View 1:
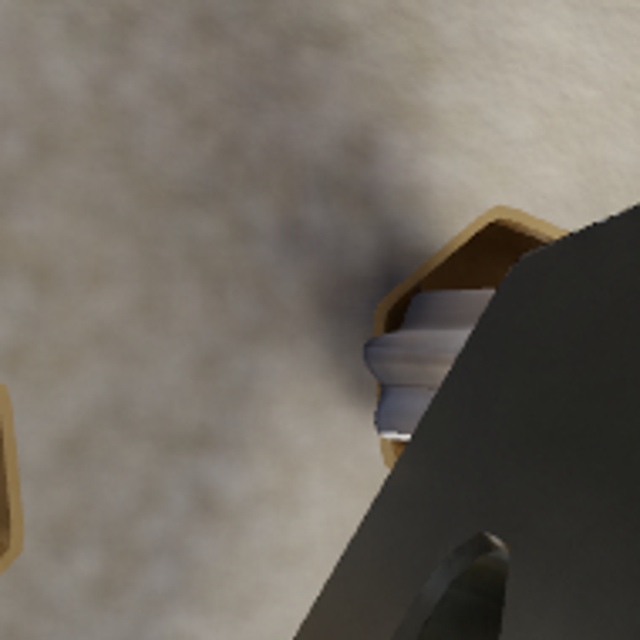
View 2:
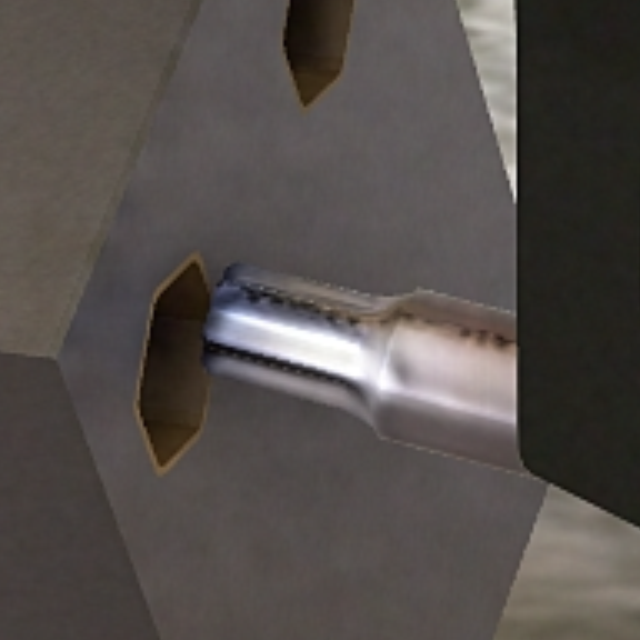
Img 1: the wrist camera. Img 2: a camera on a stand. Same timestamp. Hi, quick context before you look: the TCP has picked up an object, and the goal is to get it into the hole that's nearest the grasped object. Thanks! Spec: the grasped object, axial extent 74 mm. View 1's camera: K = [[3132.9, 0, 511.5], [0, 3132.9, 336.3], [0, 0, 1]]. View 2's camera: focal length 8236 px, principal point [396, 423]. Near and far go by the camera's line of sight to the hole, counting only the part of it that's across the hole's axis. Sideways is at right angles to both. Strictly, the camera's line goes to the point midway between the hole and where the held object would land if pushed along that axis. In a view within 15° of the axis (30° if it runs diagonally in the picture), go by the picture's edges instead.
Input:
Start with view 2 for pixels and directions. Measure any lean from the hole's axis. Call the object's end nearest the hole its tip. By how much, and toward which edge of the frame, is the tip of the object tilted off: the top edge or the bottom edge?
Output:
7° toward the top edge

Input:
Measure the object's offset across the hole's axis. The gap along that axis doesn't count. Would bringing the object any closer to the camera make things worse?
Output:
No

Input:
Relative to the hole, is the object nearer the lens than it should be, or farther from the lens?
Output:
Farther

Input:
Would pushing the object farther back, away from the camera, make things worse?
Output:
Yes

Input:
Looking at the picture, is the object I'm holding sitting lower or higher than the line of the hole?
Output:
higher

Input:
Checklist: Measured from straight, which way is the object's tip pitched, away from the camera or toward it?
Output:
The tip is pitched 12° toward the camera.

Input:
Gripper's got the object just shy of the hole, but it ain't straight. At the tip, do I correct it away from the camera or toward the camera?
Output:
Away

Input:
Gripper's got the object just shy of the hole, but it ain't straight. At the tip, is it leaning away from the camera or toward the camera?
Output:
Toward
